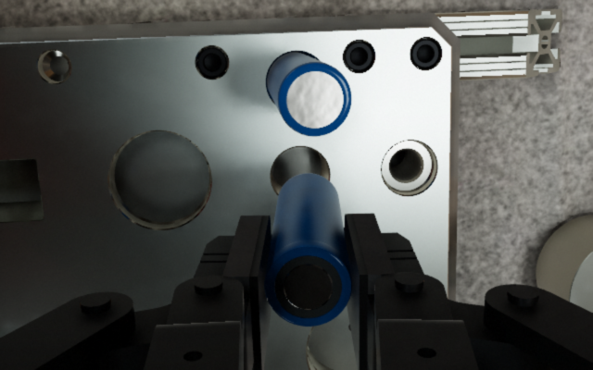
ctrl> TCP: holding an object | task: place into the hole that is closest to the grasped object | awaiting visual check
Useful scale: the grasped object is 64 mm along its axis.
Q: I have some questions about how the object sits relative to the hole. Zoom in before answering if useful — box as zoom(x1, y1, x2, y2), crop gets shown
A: zoom(200, 110, 410, 320)
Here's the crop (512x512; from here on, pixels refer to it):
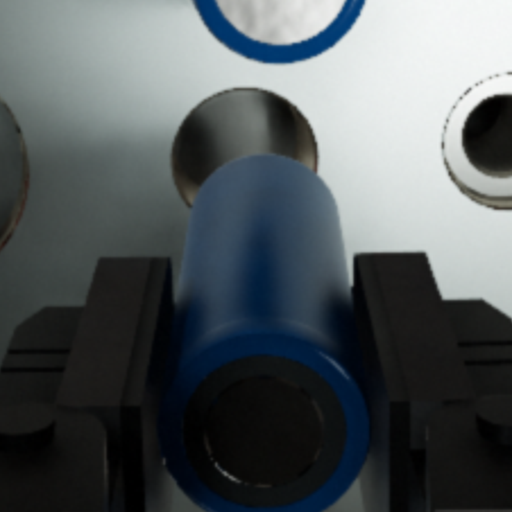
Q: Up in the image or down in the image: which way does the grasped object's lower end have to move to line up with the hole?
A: up
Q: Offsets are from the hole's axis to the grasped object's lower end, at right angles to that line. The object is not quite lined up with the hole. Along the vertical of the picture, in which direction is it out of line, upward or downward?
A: Downward
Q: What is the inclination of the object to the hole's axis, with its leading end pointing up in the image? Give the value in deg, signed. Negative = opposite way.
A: 1
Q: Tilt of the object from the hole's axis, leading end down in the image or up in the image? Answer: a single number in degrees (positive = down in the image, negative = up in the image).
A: -1
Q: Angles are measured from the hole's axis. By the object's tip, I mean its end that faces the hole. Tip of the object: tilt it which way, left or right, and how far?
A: 6° to the left
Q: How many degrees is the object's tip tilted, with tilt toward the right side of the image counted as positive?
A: 6°
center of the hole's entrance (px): [244, 159]
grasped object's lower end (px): [264, 224]
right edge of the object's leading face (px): [339, 225]
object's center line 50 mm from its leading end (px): [264, 373]
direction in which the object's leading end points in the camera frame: [0.02, -0.25, 0.97]
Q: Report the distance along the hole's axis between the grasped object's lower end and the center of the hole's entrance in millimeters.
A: Hard to tell from nearly end-on: probably 4 to 27 mm. A side view would settle it.
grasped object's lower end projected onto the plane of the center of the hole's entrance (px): [248, 188]
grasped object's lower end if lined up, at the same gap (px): [260, 193]
